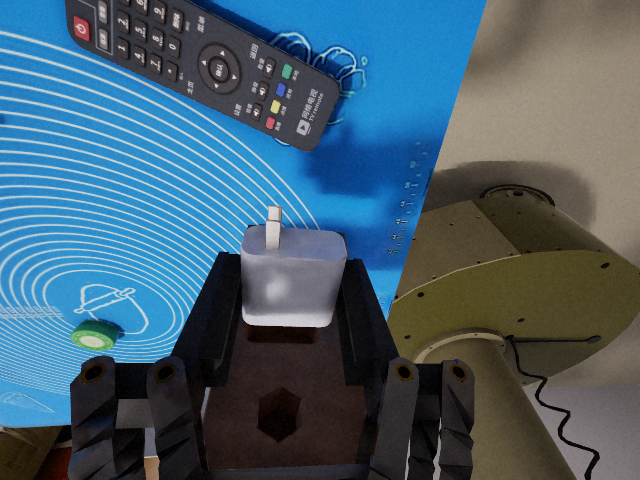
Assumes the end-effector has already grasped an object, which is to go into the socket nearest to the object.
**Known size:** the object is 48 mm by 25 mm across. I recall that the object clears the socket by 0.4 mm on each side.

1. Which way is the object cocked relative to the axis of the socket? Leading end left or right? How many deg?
Right, 1 degree

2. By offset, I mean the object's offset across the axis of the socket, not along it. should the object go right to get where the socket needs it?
no

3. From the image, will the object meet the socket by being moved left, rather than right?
Yes

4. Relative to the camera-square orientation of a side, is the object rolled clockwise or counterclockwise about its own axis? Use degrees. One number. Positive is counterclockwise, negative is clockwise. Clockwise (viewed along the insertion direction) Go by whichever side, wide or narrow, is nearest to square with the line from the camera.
+3

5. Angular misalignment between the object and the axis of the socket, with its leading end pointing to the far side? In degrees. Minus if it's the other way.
-4

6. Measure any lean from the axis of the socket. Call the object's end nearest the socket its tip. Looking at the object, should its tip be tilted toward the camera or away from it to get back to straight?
away

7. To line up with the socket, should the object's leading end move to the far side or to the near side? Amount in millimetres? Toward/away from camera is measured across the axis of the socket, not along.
Far side, 10.0 mm

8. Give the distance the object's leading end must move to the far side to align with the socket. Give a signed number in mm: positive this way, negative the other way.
+10.0

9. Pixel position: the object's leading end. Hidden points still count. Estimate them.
[288, 307]

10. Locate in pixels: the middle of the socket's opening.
[283, 325]

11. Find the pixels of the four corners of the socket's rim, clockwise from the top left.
[248, 307], [319, 310], [321, 344], [242, 342]

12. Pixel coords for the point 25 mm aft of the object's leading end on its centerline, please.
[291, 274]

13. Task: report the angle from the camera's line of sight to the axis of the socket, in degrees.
34 degrees

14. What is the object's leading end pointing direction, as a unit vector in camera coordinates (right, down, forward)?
[-0.13, 0.82, 0.56]

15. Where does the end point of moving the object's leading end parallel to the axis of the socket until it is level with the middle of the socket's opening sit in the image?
[284, 339]

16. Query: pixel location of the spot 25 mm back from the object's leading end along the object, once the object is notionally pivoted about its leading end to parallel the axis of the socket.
[292, 277]

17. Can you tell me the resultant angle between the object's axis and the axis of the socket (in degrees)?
5 degrees
